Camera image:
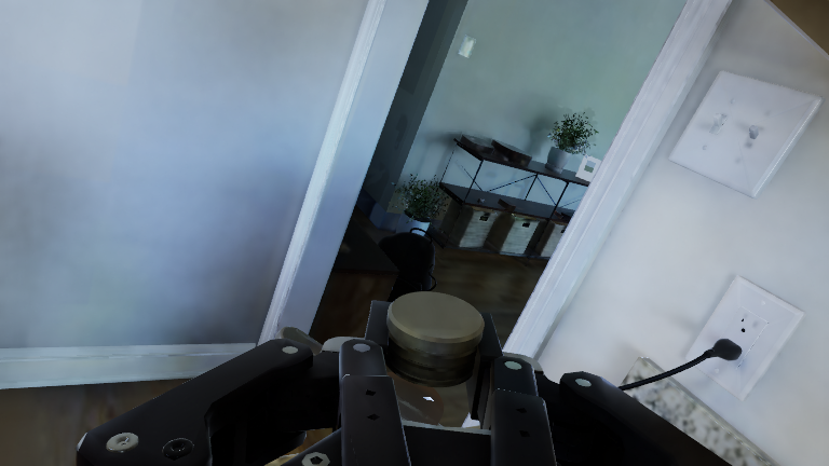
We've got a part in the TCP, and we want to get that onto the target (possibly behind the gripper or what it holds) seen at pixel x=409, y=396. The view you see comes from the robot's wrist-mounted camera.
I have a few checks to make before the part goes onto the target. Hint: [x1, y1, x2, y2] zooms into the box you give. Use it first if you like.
[320, 276, 510, 466]
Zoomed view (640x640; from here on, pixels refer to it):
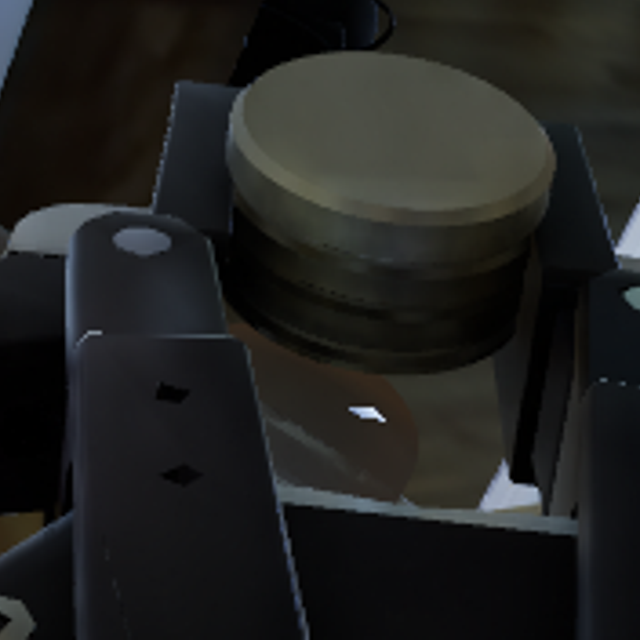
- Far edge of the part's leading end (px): (404, 197)
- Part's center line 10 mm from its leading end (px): (384, 187)

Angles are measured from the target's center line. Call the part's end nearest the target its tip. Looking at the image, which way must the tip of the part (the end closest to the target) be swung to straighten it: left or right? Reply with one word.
left

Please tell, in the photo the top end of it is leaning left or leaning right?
left
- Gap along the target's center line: 16.4 mm
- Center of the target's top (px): (304, 405)

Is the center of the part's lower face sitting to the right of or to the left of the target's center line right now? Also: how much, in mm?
0.4 mm right
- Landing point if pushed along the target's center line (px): (309, 403)
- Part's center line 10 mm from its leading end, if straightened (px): (408, 193)
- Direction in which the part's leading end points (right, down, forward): [-0.13, 0.93, 0.35]
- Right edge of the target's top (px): (417, 464)
